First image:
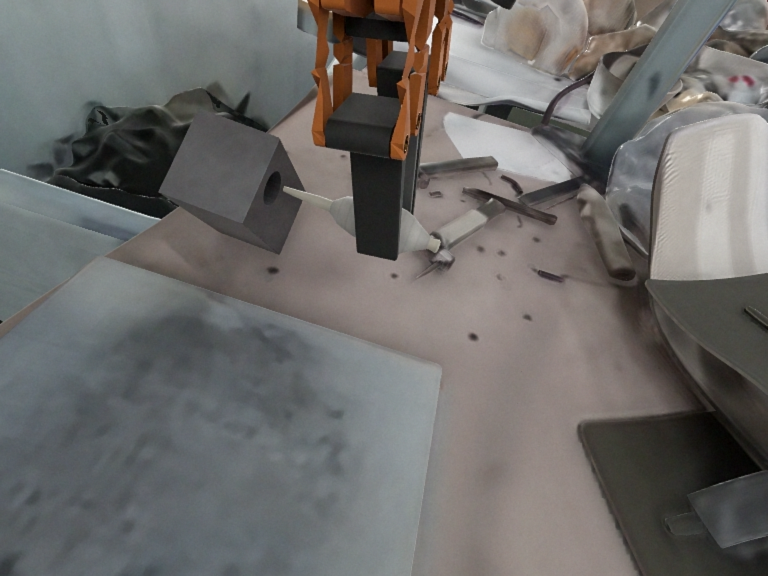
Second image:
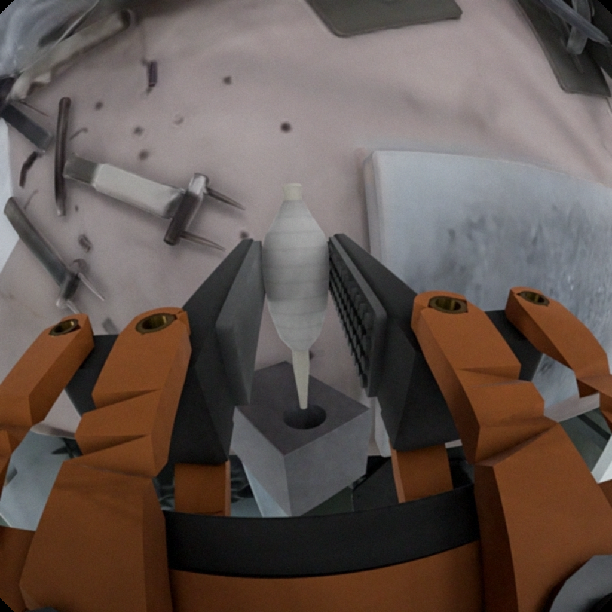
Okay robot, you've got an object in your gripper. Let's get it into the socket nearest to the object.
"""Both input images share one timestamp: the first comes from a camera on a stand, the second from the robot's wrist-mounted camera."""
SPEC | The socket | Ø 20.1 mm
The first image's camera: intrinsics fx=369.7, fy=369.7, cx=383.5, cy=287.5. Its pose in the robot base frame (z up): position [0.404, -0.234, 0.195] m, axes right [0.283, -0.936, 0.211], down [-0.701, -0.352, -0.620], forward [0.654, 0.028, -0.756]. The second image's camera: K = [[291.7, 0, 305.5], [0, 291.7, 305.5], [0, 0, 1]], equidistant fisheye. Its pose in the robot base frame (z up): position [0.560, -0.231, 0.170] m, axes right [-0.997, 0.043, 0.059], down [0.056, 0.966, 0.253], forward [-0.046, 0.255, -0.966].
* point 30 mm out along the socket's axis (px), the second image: (301, 356)
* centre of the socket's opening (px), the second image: (304, 415)
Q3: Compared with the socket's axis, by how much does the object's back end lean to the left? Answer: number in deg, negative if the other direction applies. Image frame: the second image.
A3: 0
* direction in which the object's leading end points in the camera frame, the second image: [0.04, 0.97, 0.25]
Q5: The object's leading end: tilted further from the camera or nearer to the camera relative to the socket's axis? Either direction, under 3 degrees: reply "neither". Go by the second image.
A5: neither
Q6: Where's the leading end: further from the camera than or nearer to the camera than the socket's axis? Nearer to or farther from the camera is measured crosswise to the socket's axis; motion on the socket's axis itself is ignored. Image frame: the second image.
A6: nearer
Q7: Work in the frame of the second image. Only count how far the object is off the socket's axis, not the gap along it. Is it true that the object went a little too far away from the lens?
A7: No
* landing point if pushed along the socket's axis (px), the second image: (304, 419)
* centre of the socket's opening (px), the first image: (272, 189)
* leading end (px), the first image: (284, 188)
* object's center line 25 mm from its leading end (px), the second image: (300, 355)
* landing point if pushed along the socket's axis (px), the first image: (272, 184)
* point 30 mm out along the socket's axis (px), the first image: (323, 207)
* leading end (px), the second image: (303, 407)
